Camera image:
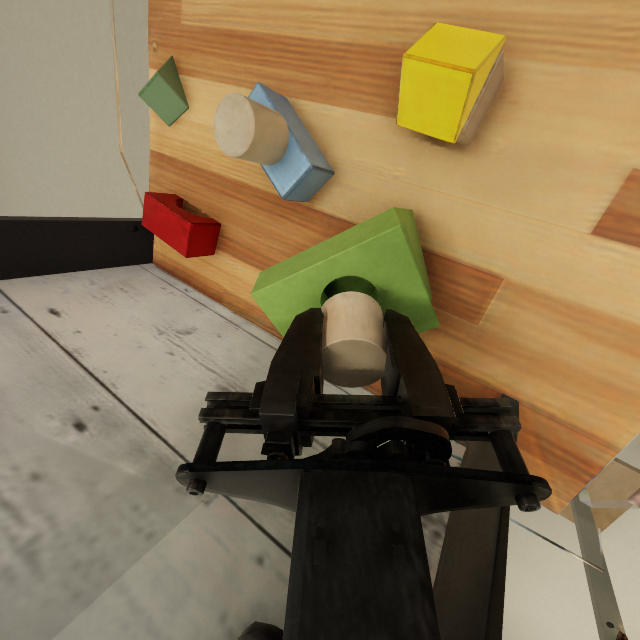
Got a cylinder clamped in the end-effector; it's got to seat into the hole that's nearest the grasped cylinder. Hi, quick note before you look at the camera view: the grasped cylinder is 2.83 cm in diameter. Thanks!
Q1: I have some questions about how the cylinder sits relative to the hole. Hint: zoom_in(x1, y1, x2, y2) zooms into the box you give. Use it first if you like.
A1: zoom_in(280, 220, 440, 380)
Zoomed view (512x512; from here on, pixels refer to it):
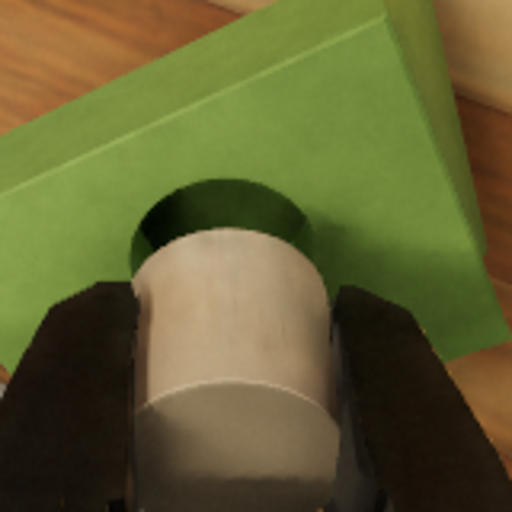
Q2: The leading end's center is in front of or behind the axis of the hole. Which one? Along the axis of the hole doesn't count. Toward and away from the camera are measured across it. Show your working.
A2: Leading end at [226, 307], hole at [223, 261]
Gap along the axis ≈ 15.2 mm
Pushed straight in, it lands at [223, 249]
Its miss has a component of 11.9 px toward the viewer
Scale that way ≈ 5.4 px/mm
Offset = 11.9 / 5.4 = 2.2 mm
Answer: in front
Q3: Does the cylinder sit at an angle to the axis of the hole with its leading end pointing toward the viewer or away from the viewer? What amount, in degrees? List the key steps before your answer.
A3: If it were straight, the cylinder would be seen about 36° from end-on
It's seen about 40° from end-on
Its rear end leans 40 - 36 = 4° away from the viewer, so its leading end points toward the viewer
Answer: toward, 4°
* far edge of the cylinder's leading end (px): [228, 379]
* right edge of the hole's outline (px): [318, 257]
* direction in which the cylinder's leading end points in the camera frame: [0.06, -0.66, 0.75]
